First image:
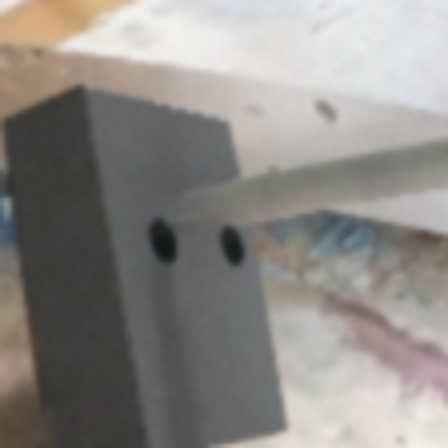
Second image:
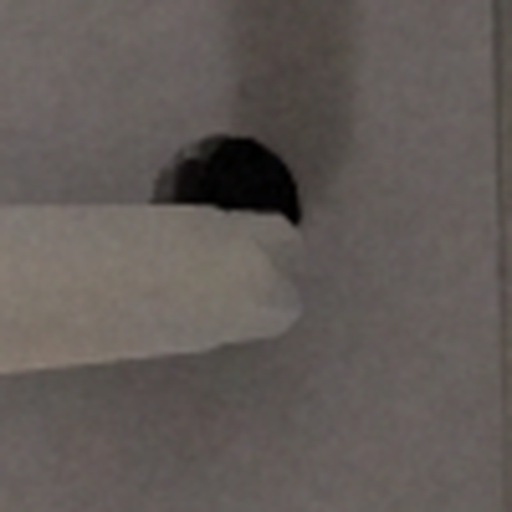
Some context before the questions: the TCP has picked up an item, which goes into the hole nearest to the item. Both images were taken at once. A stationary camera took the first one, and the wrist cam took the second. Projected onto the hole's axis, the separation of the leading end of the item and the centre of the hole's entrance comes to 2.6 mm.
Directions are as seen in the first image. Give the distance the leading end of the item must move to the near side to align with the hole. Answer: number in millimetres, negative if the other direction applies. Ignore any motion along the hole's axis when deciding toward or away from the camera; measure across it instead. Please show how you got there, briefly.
The first image: leading end at [165, 217], hole at [163, 241]
The second image: leading end at [270, 272], hole at [225, 209]
Let g be the gap along the axis, d the offset away from the first image's camera, and s the offset downward in the first image
s ≈ -3.0 mm
In the first image it looks 1.2 mm out along the axis: 0.84 g + 0.55 d + 0.01 s = 1.2
In the second image it looks -0.9 mm out along the axis: 0.21 g + 0.97 d - 0.12 s = -0.9
Solving: g = 2.7 mm, d = -1.9 mm
Answer: -1.9
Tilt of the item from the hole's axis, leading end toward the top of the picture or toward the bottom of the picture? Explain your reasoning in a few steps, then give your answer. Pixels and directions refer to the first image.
Leading end at [165, 217]
30 mm back along its center line: [373, 176]
If it were straight, that would be at [361, 157]
The difference has a component of 22.3 px toward the bottom of the picture
At about 8.14 px/mm, that's 22.3 / 8.14 = 2.7 mm
Its tail end leans asin(2.7 / 30) = 5° that way, so its leading end points toward the top of the picture
Answer: up
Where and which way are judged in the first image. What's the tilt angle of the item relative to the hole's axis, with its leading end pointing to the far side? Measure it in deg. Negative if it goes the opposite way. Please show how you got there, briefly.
Leading end at [165, 217]
30 mm back along its center line: [373, 176]
If it were straight, that would be at [361, 157]
The difference has a component of 7.3 px to the far side
At about 2.91 px/mm, that's 7.3 / 2.91 = 2.5 mm
Its tail end leans asin(2.5 / 30) = 5° that way, so its leading end points to the near side
Answer: -5
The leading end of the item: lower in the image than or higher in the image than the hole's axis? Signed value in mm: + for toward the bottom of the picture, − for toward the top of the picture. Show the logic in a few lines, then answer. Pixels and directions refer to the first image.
Leading end at [165, 217], hole at [163, 241]
Gap along the axis ≈ 2.6 mm
Pushed straight in, it lands at [150, 222]
Its miss has a component of 21.7 px toward the top of the picture
Scale that way ≈ 7.21 px/mm
Offset = 21.7 / 7.21 = 3.0 mm
Answer: -3.0
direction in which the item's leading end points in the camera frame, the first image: [-0.84, 0.08, 0.53]
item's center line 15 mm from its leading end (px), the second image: [159, 279]
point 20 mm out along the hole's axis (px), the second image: [122, 247]
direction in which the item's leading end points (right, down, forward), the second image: [0.46, -0.01, 0.89]
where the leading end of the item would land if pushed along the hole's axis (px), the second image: [282, 267]
